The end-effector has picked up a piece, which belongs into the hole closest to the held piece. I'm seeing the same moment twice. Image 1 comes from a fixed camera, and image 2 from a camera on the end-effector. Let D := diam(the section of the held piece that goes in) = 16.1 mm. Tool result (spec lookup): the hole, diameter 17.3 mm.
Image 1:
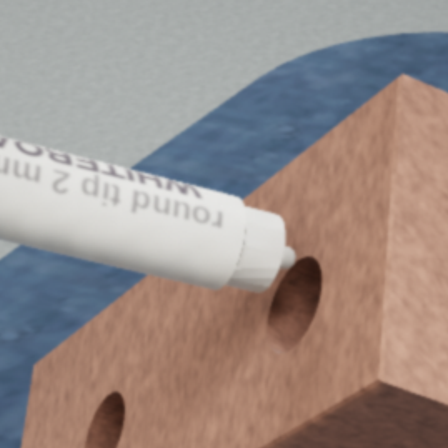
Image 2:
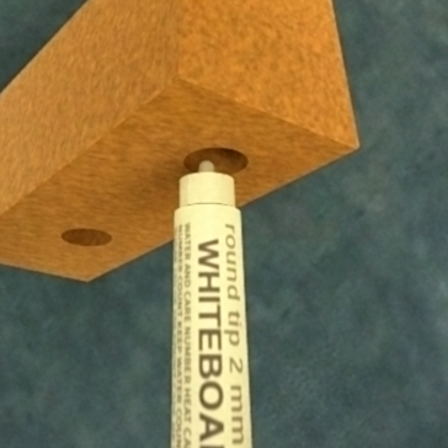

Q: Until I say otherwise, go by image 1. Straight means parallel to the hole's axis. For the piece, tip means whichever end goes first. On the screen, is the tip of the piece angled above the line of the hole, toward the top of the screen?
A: Yes
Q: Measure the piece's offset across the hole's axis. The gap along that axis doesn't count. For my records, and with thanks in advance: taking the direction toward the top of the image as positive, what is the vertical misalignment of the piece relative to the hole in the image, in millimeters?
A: +7.0 mm
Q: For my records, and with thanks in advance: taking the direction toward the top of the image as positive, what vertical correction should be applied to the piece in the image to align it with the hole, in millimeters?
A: -7.0 mm
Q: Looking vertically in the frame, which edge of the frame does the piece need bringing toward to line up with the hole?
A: The bottom edge
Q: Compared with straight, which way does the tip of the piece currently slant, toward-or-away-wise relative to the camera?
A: Toward the camera
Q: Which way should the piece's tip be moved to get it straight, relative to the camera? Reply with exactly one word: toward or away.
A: away
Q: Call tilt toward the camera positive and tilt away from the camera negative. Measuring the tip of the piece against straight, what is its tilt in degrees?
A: +2°
